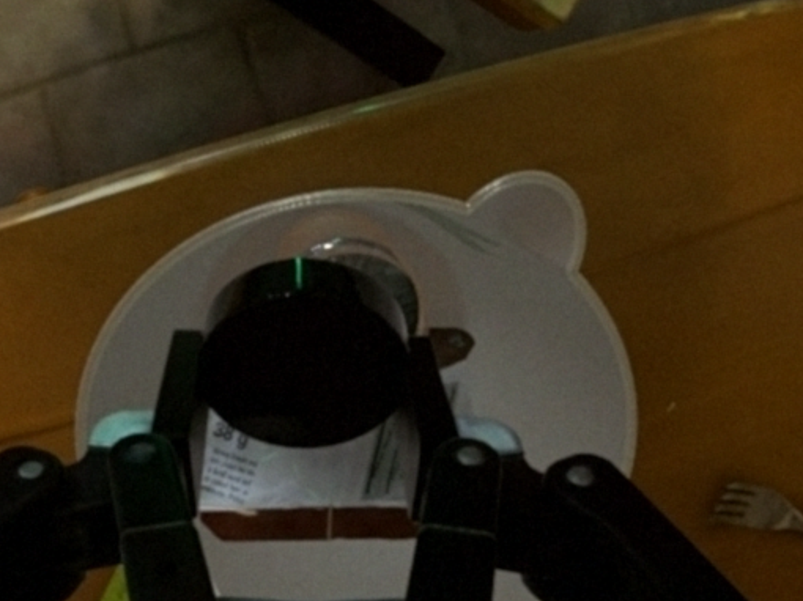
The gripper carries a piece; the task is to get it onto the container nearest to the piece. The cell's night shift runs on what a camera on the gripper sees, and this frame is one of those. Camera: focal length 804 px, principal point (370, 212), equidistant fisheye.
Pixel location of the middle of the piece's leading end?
(303, 340)
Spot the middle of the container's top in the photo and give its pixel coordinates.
(348, 316)
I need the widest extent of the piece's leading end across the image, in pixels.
204 px
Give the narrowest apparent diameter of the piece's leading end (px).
154 px
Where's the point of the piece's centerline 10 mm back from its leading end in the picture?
(304, 371)
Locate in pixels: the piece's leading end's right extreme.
(405, 339)
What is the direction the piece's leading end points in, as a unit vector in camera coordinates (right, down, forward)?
[-0.07, -0.53, 0.85]
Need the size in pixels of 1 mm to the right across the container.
3.6
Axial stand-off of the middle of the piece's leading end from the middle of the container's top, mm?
Unclear from nearly end-on: roughly 27 to 50 mm. A look from the side would help.
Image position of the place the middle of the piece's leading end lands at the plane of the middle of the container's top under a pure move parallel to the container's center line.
(301, 296)
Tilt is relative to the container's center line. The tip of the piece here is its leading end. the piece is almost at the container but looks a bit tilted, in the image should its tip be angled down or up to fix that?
its tip should be angled down.
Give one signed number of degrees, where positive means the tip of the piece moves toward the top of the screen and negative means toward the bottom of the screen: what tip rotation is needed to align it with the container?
-25
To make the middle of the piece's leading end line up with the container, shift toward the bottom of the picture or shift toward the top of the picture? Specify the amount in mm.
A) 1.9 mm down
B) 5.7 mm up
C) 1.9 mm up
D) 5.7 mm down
D
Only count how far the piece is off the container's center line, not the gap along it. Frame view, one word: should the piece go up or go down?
down
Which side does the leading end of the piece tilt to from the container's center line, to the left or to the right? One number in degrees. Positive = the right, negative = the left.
+1
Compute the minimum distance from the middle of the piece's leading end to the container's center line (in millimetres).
14.1 mm
